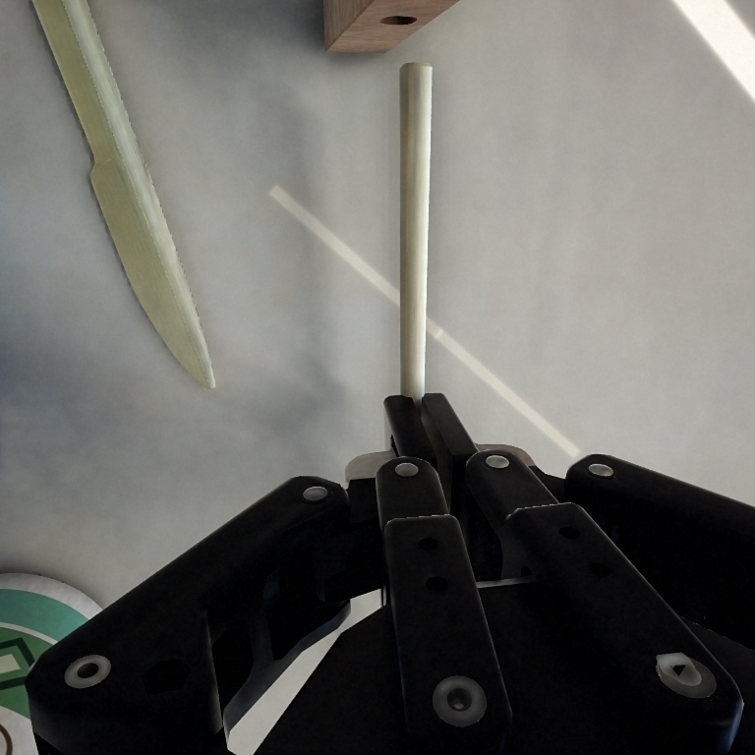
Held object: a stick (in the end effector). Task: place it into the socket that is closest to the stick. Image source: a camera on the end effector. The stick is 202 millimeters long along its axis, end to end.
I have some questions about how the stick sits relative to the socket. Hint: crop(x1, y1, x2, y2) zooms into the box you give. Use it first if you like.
crop(310, 0, 510, 200)
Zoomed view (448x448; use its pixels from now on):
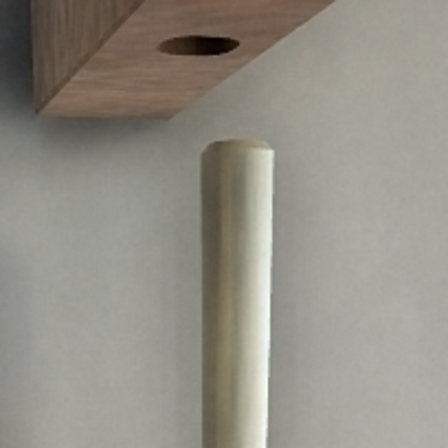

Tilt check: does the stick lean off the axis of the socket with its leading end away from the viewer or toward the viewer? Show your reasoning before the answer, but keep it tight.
If it were straight, the stick would be seen about 81° from end-on
It's seen about 85° from end-on
Its tail end leans 85 - 81 = 4° away from the viewer, so its leading end points toward the viewer
Answer: toward

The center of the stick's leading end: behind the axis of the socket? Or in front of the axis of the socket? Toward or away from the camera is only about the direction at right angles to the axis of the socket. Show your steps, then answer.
Leading end at [236, 142], socket at [197, 46]
Gap along the axis ≈ 7.5 mm
Pushed straight in, it lands at [236, 54]
Its miss has a component of 9.4 px away from the viewer
Scale that way ≈ 2.57 px/mm
Offset = 9.4 / 2.57 = 3.7 mm
Answer: behind
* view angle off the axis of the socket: 78°
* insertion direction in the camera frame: [-0.01, -0.96, -0.29]
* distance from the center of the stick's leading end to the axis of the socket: 5.2 mm
